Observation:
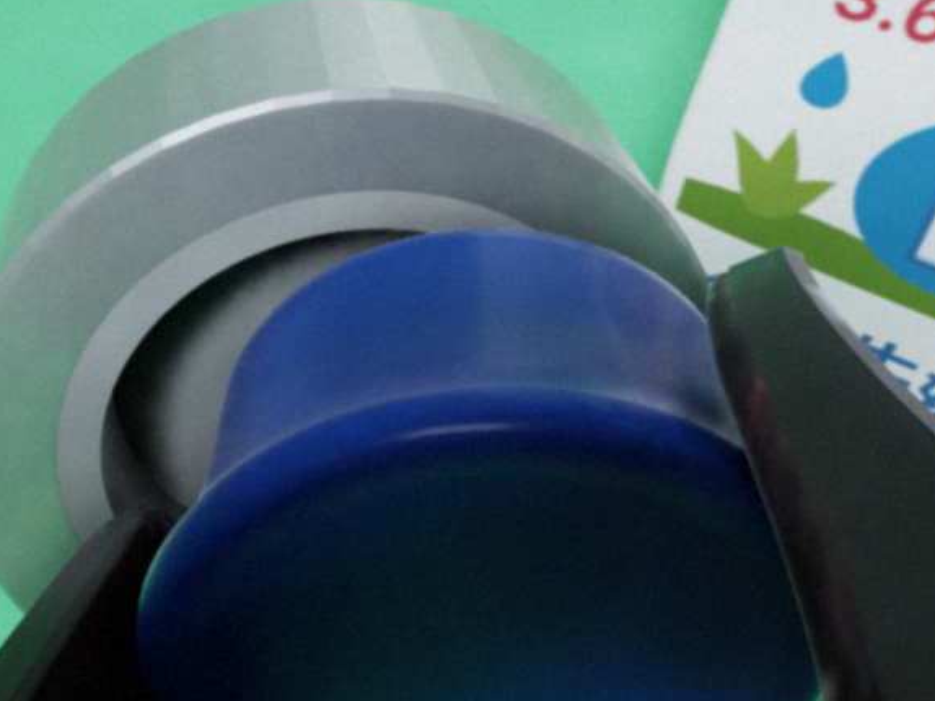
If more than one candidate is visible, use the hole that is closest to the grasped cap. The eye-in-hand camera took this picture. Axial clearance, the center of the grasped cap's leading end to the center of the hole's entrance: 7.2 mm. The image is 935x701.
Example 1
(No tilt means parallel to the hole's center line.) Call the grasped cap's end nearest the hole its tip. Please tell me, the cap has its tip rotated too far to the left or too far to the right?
Too far to the right.
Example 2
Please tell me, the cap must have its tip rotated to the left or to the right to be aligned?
To the left.
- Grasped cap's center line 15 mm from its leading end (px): x=489, y=579
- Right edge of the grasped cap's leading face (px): x=734, y=397
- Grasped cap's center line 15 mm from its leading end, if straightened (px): x=521, y=560
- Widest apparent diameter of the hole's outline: 507 px
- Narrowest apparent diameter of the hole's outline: 392 px
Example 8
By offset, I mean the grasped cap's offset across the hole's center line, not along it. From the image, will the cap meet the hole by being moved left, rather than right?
Yes
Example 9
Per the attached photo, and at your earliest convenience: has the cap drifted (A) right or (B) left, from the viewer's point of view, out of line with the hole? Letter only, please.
A
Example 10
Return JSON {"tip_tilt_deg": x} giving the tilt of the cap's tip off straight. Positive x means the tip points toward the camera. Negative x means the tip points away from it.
{"tip_tilt_deg": 5}
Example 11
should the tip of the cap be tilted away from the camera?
yes
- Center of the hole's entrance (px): x=361, y=447
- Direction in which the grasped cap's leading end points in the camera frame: [-0.04, -0.55, 0.84]
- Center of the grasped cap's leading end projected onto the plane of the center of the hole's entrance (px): x=465, y=379
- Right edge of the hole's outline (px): x=600, y=385
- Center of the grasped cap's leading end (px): x=481, y=430
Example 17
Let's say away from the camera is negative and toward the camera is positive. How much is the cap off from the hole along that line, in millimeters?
+4.5 mm
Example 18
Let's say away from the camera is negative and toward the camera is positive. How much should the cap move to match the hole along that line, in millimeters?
-4.5 mm
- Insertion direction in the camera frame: [-0.20, -0.44, 0.87]
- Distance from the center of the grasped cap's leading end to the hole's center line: 11.4 mm
